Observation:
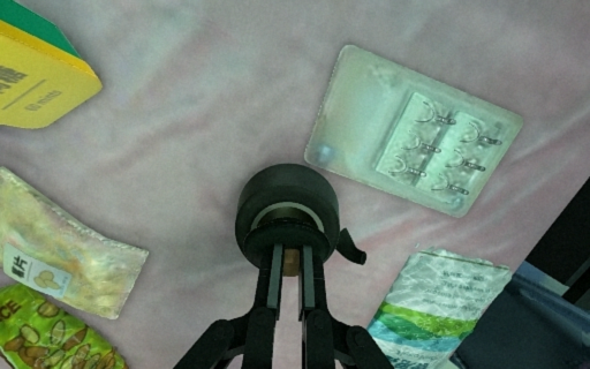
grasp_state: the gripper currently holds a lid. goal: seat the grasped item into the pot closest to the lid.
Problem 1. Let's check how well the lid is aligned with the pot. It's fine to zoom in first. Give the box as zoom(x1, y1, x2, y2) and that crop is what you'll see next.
zoom(210, 140, 350, 280)
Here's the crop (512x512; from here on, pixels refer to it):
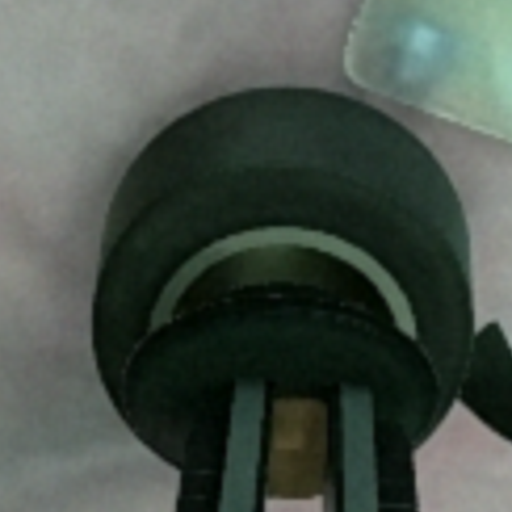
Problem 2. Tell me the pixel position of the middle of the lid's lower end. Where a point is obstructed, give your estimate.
(282, 348)
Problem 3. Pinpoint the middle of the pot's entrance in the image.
(282, 352)
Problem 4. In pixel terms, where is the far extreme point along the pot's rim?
(277, 452)
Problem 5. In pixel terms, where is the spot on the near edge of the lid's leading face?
(286, 281)
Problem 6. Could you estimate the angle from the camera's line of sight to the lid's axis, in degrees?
54.7°
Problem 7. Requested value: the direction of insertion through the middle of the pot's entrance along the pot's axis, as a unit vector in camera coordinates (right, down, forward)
[-0.01, -0.31, 0.95]
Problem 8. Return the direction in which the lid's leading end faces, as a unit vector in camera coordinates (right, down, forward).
[0.00, -0.66, 0.75]
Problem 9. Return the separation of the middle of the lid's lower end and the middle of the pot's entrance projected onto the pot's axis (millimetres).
9.4 mm
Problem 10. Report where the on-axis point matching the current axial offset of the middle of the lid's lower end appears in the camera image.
(281, 377)
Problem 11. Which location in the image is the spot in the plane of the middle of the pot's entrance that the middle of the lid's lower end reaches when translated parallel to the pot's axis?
(283, 325)
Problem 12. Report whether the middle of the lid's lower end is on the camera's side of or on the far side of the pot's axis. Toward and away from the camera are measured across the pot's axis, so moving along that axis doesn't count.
camera's side
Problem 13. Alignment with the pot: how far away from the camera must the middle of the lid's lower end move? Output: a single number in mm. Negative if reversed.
6.6
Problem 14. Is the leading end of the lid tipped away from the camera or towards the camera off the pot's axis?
towards
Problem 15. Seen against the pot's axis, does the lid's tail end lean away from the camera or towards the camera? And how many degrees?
away, 23.7°
